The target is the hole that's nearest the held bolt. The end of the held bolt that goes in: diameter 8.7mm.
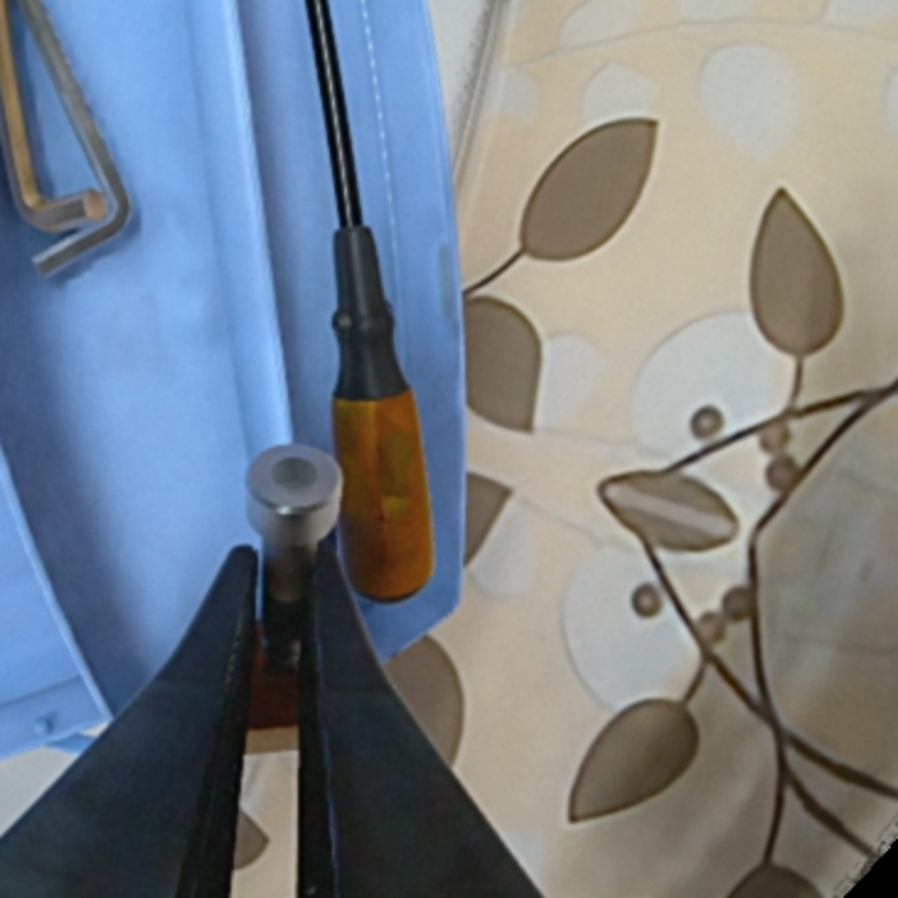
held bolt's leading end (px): [281, 648]
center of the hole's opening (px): [280, 658]
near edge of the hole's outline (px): [278, 678]
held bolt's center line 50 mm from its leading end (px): [292, 501]
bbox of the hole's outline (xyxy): [258, 640, 302, 678]
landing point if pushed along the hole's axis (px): [279, 665]
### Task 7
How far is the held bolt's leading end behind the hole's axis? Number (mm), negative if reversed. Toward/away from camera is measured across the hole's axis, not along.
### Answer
-2
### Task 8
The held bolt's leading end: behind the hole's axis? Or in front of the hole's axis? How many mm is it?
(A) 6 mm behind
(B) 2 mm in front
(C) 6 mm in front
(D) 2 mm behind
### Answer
B
